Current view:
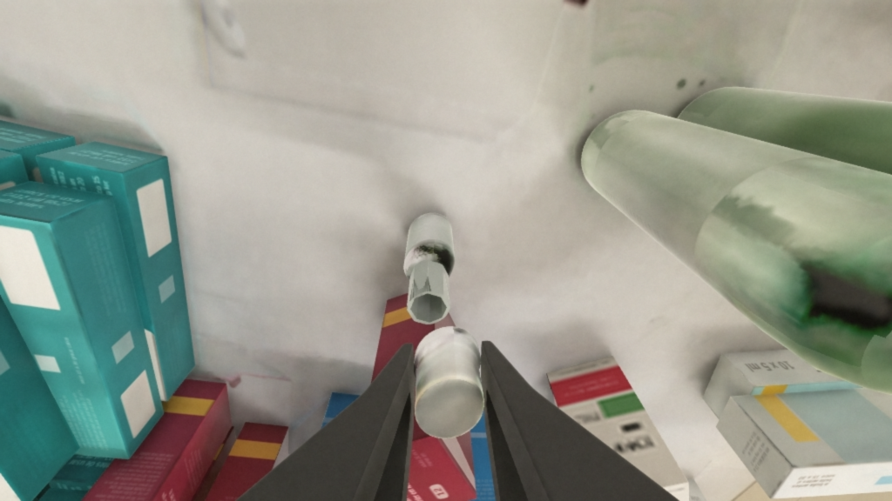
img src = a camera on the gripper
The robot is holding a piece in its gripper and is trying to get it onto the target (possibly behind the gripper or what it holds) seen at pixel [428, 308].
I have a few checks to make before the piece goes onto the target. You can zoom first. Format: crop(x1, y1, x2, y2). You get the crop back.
crop(310, 240, 560, 490)
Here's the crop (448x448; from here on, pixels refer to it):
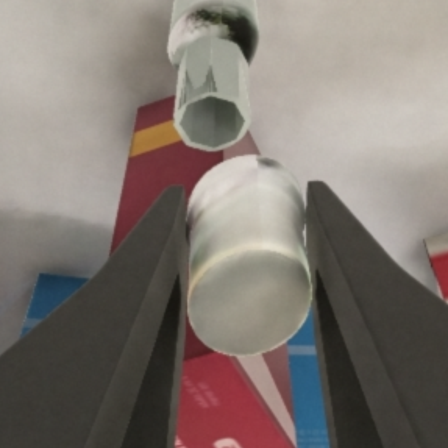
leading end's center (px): (244, 205)
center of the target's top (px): (212, 122)
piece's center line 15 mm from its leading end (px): (246, 249)
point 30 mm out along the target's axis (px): (209, 225)
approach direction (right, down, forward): [-0.03, -0.48, 0.88]
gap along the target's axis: 25 mm
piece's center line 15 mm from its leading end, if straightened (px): (247, 271)
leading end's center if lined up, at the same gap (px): (210, 206)
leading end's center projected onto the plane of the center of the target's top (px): (241, 122)

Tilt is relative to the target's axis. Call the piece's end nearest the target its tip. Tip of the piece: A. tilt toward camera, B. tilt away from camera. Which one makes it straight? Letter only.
A
